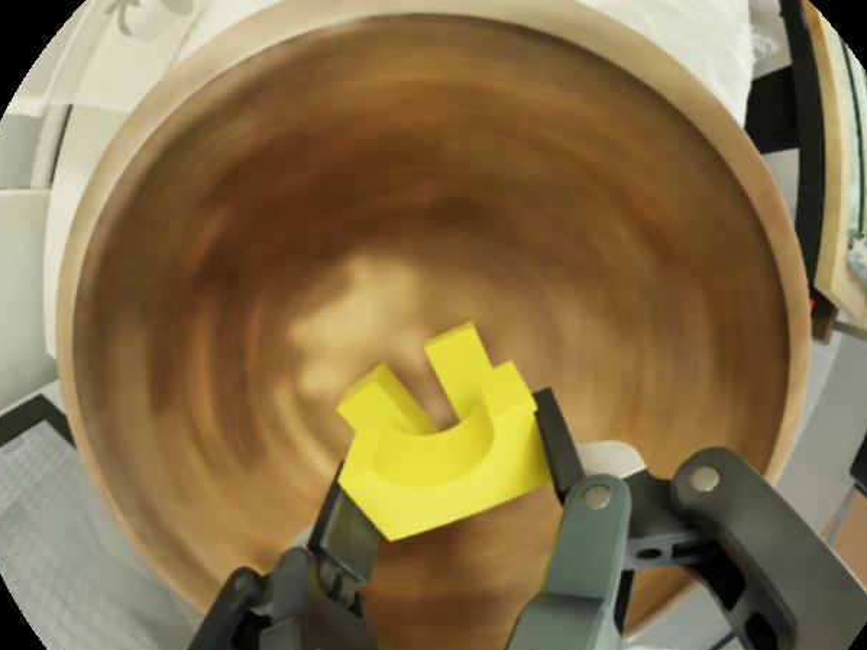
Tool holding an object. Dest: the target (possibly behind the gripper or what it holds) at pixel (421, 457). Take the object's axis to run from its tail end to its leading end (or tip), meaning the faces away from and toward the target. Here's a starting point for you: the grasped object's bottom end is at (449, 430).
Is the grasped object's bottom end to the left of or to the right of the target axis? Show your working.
Leading end at (449, 430), target at (421, 457)
Gap along the axis ≈ 7.2 mm
Pushed straight in, it lands at (448, 420)
Its miss has a component of 26.4 px to the right
Scale that way ≈ 2.61 px/mm
Offset = 26.4 / 2.61 = 10.1 mm
=> Right

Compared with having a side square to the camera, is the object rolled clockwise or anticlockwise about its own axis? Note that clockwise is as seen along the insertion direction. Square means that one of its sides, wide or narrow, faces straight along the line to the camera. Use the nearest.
Anticlockwise

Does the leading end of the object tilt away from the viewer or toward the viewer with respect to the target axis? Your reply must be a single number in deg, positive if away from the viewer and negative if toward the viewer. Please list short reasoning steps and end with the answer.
Leading end at (449, 430)
20 mm back along its center line: (451, 464)
If it were straight, that would be at (450, 463)
The difference has a component of 1.0 px away from the viewer
At about 2.62 px/mm, that's 1.0 / 2.62 = 0.4 mm
Its tail end leans asin(0.4 / 20) = 1° that way, so its leading end points toward the viewer
=> -1

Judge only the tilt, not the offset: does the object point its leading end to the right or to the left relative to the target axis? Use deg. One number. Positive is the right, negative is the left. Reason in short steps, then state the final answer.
Leading end at (449, 430)
20 mm back along its center line: (451, 464)
If it were straight, that would be at (450, 463)
The difference has a component of 1.3 px to the right
At about 3.29 px/mm, that's 1.3 / 3.29 = 0.4 mm
Its tail end leans asin(0.4 / 20) = 1° that way, so its leading end points to the left
=> -1

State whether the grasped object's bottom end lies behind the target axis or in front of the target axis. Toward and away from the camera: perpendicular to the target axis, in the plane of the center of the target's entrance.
In front

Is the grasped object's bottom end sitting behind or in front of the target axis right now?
In front

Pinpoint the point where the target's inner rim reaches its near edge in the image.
(436, 108)

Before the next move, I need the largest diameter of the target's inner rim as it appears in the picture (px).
544 px

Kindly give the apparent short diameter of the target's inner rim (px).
500 px

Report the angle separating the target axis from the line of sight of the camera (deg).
35 degrees

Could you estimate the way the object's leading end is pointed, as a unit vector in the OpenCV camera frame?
[-0.03, -0.31, 0.95]
